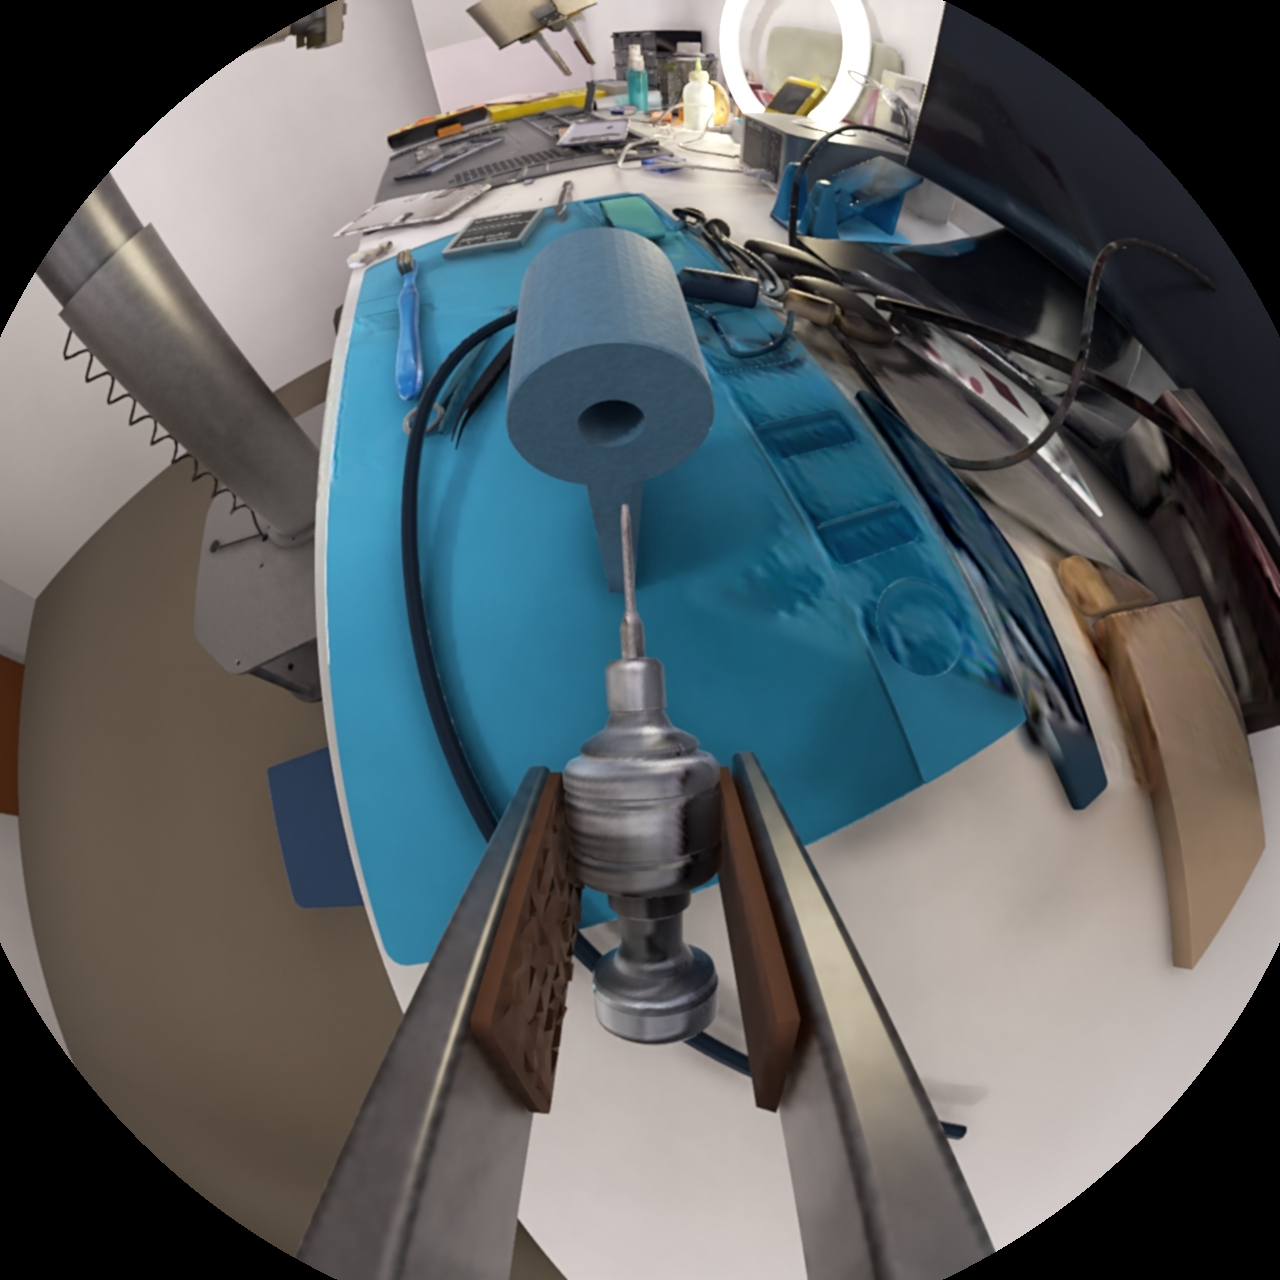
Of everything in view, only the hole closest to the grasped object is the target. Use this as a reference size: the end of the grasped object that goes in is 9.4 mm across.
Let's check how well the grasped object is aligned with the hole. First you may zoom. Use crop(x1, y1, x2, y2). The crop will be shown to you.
crop(450, 340, 840, 730)
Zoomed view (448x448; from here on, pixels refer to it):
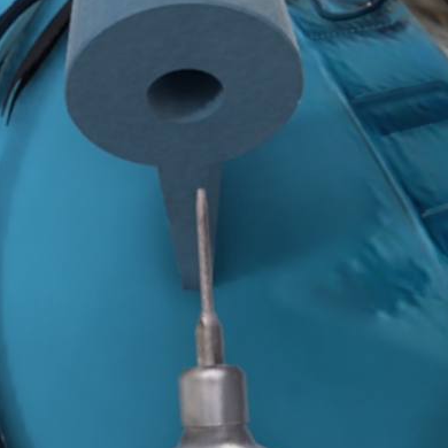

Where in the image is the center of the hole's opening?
(185, 97)

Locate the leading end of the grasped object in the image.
(200, 188)

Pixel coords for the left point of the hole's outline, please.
(145, 101)

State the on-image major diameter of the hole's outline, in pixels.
79 px

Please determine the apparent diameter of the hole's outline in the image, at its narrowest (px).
53 px

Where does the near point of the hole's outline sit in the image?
(182, 68)

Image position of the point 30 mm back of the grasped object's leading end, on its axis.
(212, 393)

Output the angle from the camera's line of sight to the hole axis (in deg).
45.5°

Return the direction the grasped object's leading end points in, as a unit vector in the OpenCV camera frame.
[-0.06, -0.99, 0.09]

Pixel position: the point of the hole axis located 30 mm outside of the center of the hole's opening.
(200, 264)

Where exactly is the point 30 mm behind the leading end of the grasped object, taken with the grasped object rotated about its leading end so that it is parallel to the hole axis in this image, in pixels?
(221, 385)

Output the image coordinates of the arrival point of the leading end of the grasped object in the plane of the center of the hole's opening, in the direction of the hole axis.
(193, 113)

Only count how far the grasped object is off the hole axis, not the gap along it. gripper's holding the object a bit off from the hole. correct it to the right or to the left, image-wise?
to the left

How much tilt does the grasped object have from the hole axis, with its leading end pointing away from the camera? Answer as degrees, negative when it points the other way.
-13.6

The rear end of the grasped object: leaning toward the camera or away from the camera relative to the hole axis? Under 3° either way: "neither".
Away

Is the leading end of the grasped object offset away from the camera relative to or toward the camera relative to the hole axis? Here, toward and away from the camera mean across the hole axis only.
Away

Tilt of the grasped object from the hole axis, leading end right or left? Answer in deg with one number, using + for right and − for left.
2.3

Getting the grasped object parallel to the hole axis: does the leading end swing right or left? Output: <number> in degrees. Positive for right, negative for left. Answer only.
-2.3

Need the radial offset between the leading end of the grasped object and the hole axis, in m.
0.0041 m
